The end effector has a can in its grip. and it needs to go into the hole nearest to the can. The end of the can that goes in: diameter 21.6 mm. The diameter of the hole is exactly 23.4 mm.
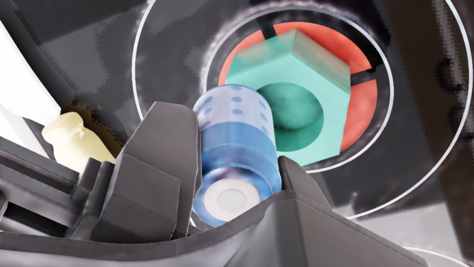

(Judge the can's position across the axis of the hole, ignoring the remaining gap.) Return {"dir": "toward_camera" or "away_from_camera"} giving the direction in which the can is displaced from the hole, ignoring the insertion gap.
{"dir": "toward_camera"}

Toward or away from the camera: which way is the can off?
Toward the camera

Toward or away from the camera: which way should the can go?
Away from the camera

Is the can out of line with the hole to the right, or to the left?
left

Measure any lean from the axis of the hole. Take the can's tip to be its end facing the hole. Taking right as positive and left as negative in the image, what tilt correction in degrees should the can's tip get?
9.4°

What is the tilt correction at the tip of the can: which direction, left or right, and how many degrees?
Right, 9.4°
